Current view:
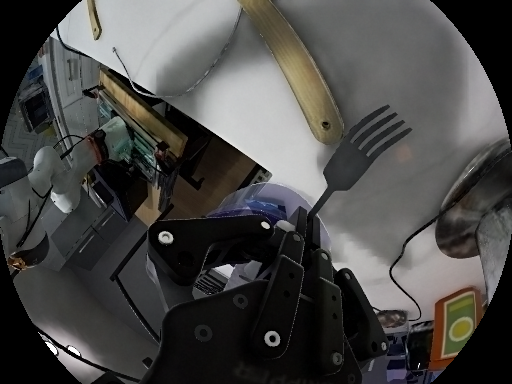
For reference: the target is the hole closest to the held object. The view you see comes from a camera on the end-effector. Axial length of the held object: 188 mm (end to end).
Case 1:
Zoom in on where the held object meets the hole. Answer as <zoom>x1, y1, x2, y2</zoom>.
<zoom>200, 220, 300, 320</zoom>
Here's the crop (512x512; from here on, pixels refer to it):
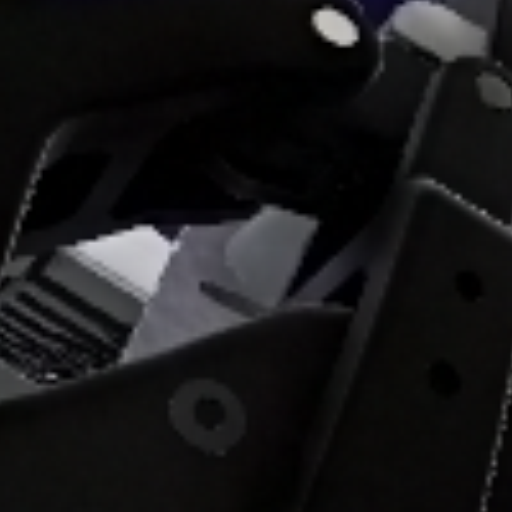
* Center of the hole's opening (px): (250, 308)
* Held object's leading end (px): (254, 286)
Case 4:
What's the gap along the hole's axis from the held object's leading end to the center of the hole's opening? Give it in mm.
Hard to tell at this size: about 0 to 13 mm. A closer look would settle it.
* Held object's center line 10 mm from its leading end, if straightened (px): (265, 275)
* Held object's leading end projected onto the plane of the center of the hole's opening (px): (251, 289)
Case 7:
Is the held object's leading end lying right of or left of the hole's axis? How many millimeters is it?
0 mm
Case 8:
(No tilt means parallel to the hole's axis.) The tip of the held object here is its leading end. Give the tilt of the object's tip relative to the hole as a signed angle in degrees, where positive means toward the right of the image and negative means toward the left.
-14°
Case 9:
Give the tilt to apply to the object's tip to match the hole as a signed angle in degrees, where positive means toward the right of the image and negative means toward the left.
+14°
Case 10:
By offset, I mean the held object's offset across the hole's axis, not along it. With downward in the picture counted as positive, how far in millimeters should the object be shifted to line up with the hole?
+4 mm
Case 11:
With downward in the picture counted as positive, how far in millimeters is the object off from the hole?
-4 mm
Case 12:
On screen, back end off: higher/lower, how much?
Higher, 13°
